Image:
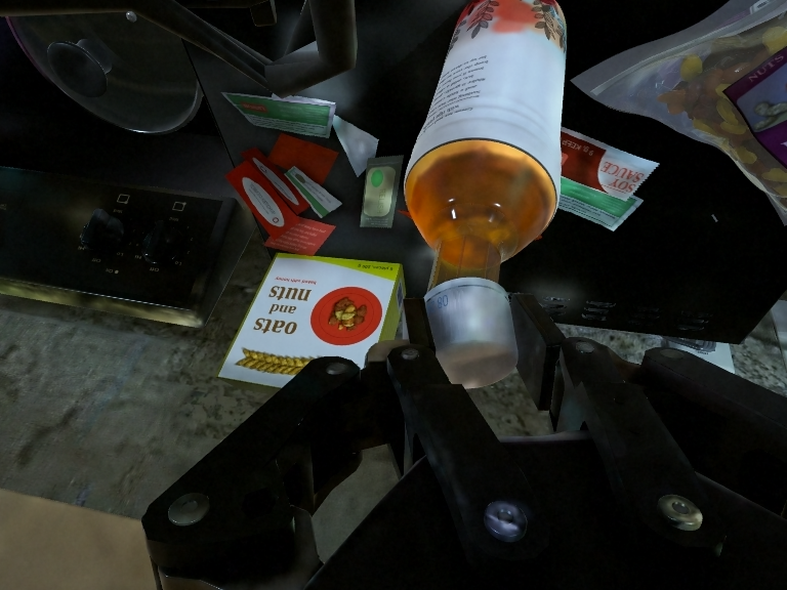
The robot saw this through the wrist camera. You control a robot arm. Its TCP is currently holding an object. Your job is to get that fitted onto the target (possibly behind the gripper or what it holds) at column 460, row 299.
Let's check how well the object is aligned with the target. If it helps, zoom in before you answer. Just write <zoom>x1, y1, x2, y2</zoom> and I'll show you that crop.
<zoom>410, 220, 580, 390</zoom>
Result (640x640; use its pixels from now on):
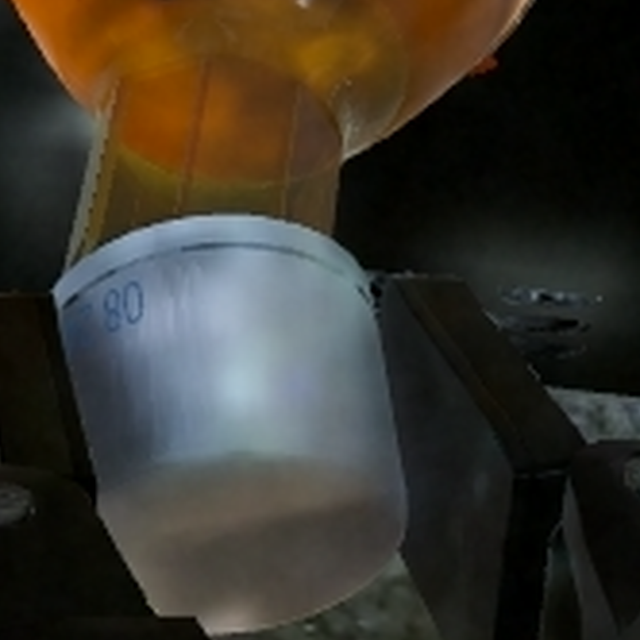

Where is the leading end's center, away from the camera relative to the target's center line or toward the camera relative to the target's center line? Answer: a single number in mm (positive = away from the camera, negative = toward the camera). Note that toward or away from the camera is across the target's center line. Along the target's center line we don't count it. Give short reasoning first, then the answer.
Leading end at [203, 325], target at [188, 297]
Gap along the axis ≈ 7.9 mm
Pushed straight on, it lands at [212, 259]
Its miss has a component of 41.8 px toward the camera
Scale that way ≈ 6.48 px/mm
Offset = 41.8 / 6.48 = 6.5 mm
=> -6.5

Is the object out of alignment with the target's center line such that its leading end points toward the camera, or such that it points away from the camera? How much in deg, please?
2 deg away

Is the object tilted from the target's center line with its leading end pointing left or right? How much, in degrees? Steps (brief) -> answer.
Leading end at [203, 325]
20 mm back along its center line: [228, 508]
If it were straight, that would be at [176, 510]
The difference has a component of 51.0 px right
At about 11.85 px/mm, that's 51.0 / 11.85 = 4.3 mm
Its back end leans asin(4.3 / 20) = 12° that way, so its leading end points left
=> 12 deg left

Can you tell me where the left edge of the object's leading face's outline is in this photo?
[35, 328]

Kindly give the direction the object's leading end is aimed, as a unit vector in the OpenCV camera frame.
[-0.02, -0.77, 0.64]

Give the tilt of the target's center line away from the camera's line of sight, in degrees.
52
